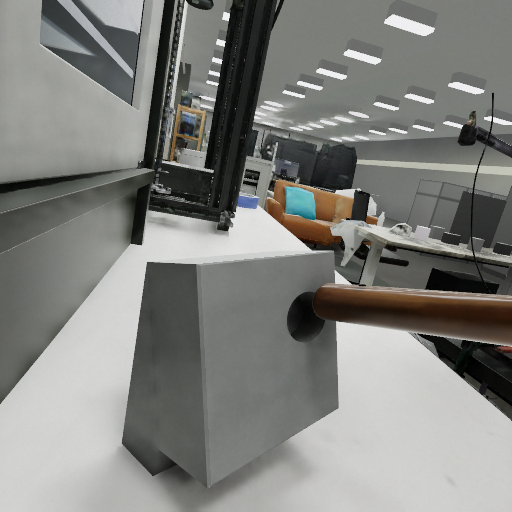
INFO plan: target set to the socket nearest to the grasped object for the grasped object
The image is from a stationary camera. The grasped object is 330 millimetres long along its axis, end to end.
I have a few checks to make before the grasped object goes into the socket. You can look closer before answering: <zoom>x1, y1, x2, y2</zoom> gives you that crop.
<zoom>242, 190, 512, 460</zoom>
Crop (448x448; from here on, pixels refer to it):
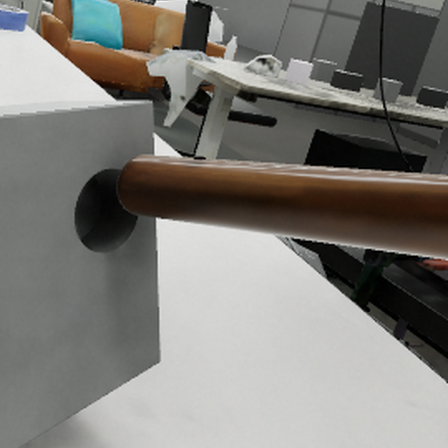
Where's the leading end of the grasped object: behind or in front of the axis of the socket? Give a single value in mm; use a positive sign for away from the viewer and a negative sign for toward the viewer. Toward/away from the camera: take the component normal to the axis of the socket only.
4.1
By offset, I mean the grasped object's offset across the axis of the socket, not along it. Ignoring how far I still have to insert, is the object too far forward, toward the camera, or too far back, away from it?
It's too far back.
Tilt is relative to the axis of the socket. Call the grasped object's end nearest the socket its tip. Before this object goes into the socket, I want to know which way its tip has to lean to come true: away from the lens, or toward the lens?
Away from the lens
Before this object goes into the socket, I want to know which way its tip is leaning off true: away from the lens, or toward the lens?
Toward the lens
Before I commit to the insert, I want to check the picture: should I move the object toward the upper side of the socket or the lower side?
Move it toward the lower side in the picture.
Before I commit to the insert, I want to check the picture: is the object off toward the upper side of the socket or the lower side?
It's off toward the upper side in the picture.
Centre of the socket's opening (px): (108, 210)
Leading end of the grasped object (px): (133, 183)
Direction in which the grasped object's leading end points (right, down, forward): [-0.73, -0.01, 0.69]
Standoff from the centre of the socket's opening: 2.3 mm
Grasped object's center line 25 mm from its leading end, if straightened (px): (245, 197)
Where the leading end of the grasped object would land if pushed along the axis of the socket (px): (124, 182)
